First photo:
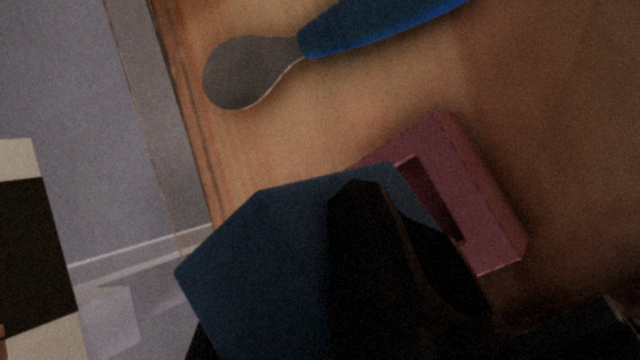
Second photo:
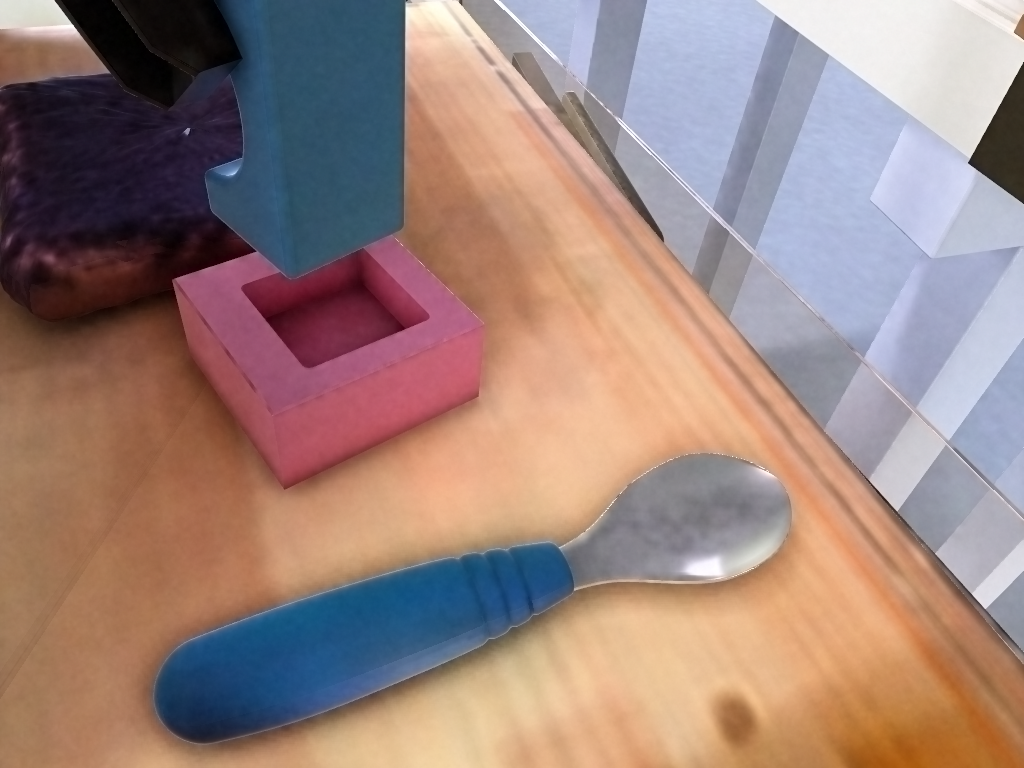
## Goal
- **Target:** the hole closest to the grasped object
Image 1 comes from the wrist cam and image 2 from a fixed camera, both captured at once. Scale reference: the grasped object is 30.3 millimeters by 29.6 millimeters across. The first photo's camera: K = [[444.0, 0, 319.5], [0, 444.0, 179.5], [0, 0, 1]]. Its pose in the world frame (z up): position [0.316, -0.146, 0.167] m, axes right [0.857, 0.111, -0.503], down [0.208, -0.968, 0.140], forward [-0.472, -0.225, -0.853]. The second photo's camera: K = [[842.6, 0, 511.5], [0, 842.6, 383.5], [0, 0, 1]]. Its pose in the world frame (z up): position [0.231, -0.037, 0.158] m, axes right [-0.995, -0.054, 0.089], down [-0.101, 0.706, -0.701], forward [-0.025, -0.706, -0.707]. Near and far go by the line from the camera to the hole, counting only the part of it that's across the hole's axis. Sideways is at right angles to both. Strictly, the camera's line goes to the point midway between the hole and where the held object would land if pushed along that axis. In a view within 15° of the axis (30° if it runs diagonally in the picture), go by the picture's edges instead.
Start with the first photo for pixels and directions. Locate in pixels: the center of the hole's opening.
x=399, y=218
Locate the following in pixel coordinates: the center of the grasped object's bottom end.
x=383, y=229
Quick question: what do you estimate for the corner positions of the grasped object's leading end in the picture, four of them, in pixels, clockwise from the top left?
x=321, y=214, x=390, y=158, x=456, y=247, x=376, y=297
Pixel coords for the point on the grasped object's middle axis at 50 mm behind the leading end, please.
x=284, y=286
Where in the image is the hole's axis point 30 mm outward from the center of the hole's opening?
x=362, y=241
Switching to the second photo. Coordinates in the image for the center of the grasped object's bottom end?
x=308, y=222
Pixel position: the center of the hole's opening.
x=335, y=302
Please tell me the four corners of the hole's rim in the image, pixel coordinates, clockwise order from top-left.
x=238, y=286, x=359, y=244, x=432, y=317, x=306, y=370
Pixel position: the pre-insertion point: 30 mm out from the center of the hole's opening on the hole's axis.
x=326, y=193
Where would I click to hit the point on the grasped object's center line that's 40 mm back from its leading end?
x=292, y=39
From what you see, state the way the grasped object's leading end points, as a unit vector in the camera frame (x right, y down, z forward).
[-0.10, 0.69, 0.72]
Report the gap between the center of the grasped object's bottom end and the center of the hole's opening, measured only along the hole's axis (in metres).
0.024 m
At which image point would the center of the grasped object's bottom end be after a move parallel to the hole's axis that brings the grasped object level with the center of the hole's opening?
x=317, y=308
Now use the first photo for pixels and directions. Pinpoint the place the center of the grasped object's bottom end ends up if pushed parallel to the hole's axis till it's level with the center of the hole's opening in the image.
x=411, y=212
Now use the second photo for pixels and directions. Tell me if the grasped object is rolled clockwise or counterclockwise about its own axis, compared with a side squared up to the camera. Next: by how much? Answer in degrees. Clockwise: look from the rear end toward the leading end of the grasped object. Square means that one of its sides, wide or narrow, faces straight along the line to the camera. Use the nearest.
counterclockwise, 32.1°
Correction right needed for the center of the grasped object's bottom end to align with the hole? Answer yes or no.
yes
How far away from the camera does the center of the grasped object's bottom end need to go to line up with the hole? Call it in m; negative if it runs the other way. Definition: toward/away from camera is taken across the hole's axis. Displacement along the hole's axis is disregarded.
0.002
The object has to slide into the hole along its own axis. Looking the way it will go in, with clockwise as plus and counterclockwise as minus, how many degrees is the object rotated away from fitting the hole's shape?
-7.1°
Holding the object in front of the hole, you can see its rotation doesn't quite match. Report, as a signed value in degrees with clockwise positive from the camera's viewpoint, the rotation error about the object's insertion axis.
-7.1 degrees
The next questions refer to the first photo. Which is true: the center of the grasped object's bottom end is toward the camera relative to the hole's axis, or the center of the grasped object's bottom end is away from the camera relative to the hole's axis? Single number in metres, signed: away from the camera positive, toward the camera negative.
-0.005
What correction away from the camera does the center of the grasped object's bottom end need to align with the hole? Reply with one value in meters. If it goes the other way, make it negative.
0.005
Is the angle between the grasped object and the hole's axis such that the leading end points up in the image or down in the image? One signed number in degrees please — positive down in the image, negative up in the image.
1.0
